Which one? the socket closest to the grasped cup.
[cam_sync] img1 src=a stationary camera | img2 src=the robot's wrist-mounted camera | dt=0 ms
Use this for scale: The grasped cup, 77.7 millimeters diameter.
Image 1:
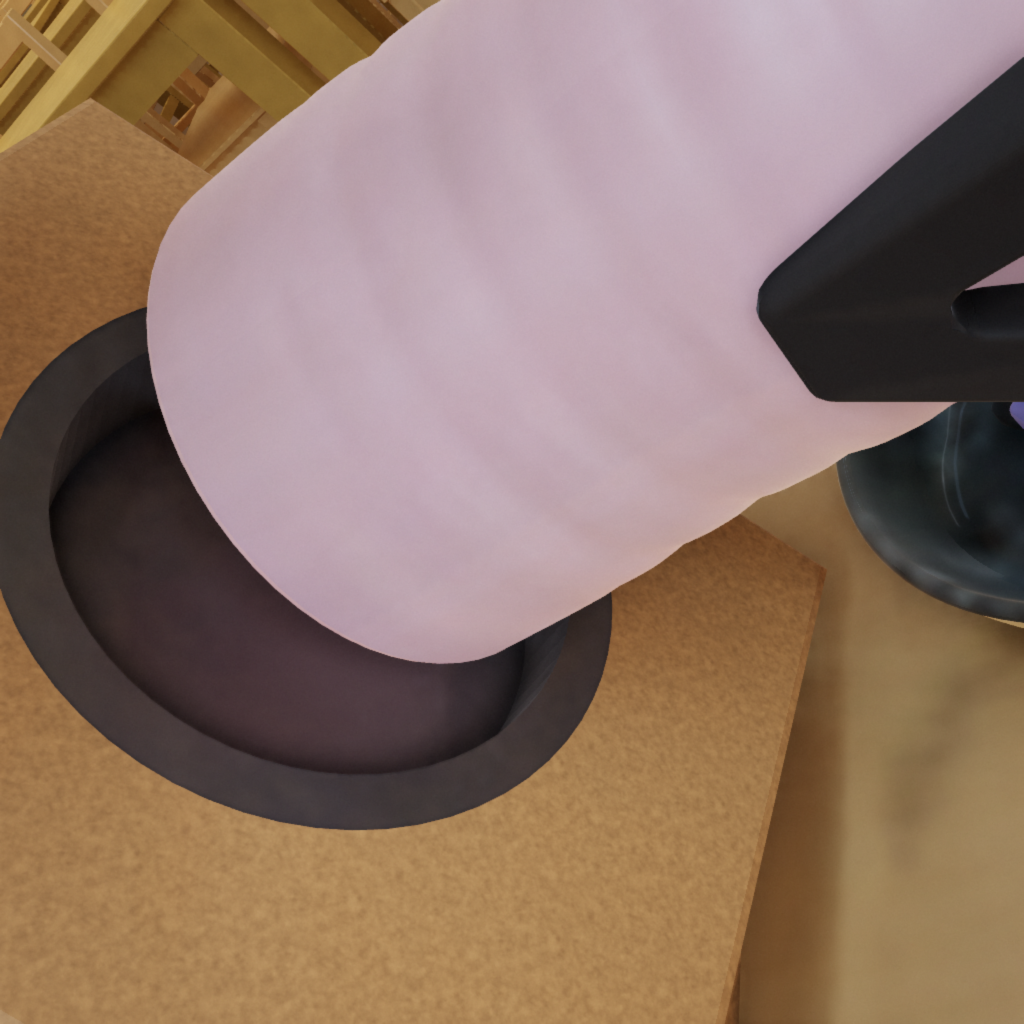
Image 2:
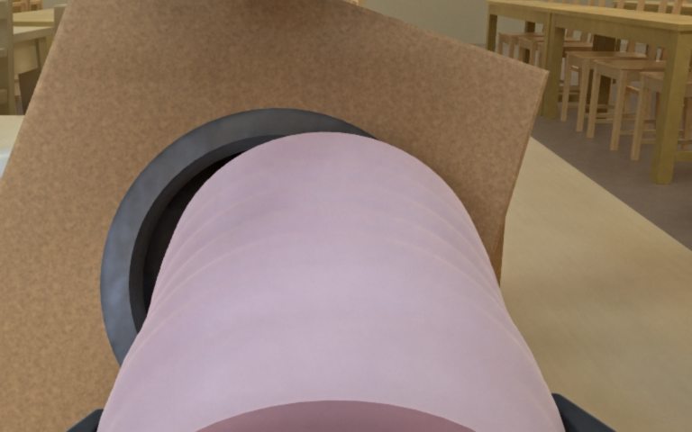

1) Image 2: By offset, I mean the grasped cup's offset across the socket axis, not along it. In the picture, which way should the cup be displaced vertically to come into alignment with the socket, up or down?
Up

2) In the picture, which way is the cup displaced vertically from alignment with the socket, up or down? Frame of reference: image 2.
Down

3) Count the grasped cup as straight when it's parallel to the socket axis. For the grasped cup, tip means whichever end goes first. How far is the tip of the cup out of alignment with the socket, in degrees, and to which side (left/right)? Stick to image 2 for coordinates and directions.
3 degrees, right

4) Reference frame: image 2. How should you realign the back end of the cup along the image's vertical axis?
Tilt it up

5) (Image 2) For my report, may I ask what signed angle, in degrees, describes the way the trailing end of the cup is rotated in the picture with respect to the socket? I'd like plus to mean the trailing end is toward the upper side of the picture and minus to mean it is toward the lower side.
-22°

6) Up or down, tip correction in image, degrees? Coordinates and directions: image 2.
Down 22°

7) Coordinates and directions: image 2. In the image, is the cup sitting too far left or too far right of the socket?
Right

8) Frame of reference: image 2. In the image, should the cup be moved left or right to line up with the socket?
Left
